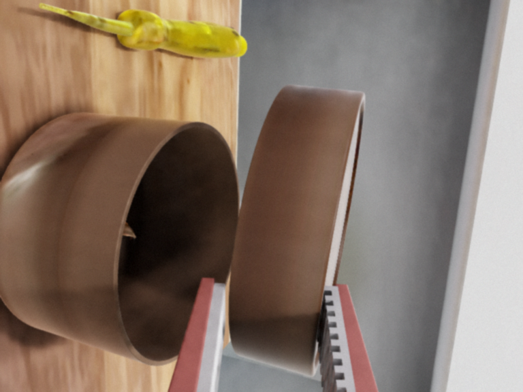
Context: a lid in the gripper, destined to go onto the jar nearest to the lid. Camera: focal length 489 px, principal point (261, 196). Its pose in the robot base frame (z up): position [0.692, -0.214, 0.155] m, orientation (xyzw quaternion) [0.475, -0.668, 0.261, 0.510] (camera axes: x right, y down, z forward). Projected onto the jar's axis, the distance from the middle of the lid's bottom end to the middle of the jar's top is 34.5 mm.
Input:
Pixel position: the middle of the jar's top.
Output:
(191, 243)

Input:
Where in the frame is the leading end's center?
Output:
(271, 219)

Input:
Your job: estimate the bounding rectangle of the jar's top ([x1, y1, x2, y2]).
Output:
[114, 122, 240, 366]

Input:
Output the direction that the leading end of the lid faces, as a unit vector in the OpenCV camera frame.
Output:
[-0.96, -0.17, 0.21]

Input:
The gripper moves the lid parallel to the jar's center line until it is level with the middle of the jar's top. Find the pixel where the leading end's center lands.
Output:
(188, 206)

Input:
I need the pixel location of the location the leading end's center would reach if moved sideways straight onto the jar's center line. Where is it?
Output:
(271, 258)

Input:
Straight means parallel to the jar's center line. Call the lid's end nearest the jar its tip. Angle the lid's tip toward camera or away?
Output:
away

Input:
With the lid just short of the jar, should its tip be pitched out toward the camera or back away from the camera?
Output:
Back away from the camera

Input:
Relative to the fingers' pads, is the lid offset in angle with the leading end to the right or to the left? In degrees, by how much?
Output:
left, 76°

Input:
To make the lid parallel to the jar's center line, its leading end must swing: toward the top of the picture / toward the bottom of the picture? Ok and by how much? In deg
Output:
down, 1°

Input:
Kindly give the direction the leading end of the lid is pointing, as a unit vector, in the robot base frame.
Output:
[0.09, 0.11, -0.99]

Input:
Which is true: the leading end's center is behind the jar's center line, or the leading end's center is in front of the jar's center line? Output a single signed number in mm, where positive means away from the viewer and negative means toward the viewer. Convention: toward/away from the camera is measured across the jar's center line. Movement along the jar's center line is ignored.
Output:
-7.8

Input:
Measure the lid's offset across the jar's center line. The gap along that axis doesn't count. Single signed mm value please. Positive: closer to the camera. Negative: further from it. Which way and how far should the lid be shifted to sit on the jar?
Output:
-7.8

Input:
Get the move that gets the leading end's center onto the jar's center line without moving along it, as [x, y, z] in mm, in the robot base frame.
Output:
[-16.1, 1.0, 0.0]

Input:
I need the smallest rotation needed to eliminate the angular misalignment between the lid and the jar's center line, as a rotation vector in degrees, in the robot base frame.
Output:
[-6, 5, 0]

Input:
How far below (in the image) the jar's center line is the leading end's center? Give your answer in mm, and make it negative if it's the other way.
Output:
-14.1
